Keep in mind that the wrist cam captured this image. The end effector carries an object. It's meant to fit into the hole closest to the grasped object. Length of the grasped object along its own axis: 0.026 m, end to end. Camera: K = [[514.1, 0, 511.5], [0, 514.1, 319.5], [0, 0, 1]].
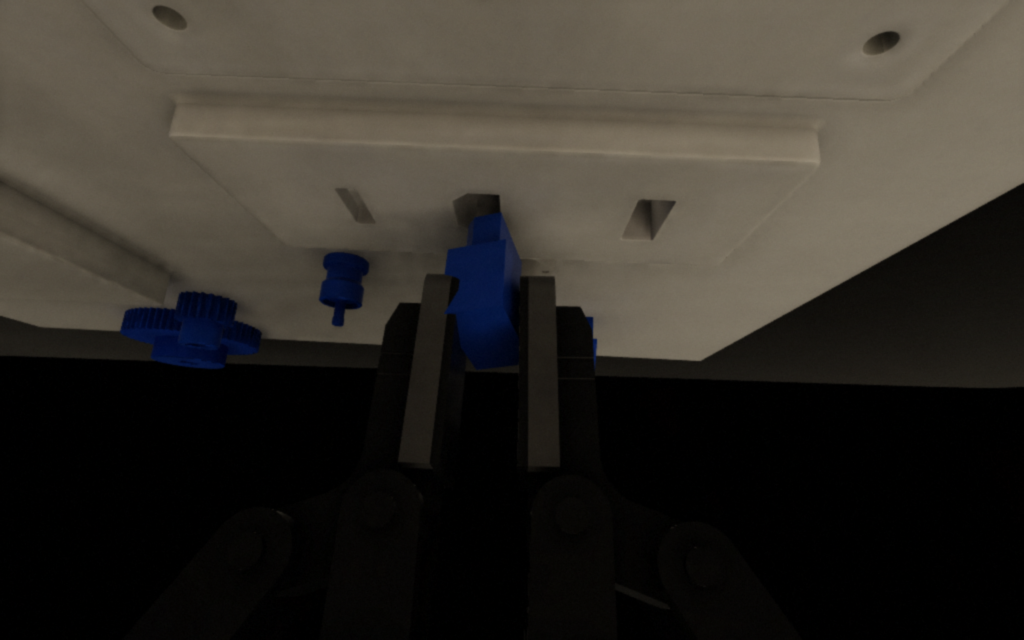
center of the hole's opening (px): (477, 215)
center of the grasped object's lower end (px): (494, 241)
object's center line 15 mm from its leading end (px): (491, 294)
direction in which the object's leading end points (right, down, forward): [0.03, -0.82, 0.57]
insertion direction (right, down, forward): [0.05, -0.96, 0.27]
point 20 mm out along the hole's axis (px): (471, 300)
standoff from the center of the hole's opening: 5.5 mm
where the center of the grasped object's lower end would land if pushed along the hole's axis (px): (496, 219)
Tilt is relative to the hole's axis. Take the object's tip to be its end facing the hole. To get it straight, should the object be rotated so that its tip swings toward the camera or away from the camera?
Toward the camera
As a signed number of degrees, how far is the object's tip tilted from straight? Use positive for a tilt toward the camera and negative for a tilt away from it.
-20°
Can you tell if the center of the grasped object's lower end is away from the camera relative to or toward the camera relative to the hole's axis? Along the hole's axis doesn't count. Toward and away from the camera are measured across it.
away
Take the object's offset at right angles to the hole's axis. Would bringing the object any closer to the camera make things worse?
No
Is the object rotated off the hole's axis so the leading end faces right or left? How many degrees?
0°
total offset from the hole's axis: 4.5 mm
